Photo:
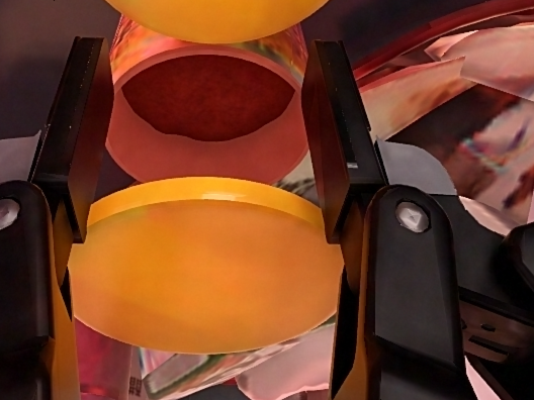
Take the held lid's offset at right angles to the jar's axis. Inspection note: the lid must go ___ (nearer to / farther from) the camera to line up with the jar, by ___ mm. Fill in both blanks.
Nearer to, 5 mm
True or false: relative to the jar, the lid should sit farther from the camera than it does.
False
